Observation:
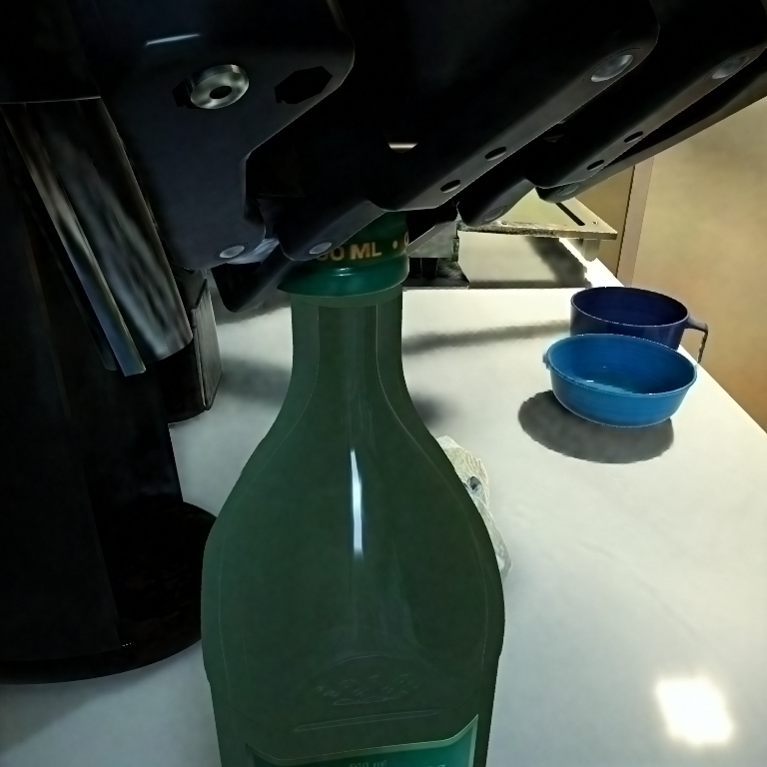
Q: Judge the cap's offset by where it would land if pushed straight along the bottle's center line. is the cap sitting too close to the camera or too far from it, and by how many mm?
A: too close to the camera, 2 mm

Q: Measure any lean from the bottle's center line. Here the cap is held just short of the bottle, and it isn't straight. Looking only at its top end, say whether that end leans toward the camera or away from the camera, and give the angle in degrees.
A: Away from the camera, 4°

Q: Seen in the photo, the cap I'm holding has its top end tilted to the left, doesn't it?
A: Yes

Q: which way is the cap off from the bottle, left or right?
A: left
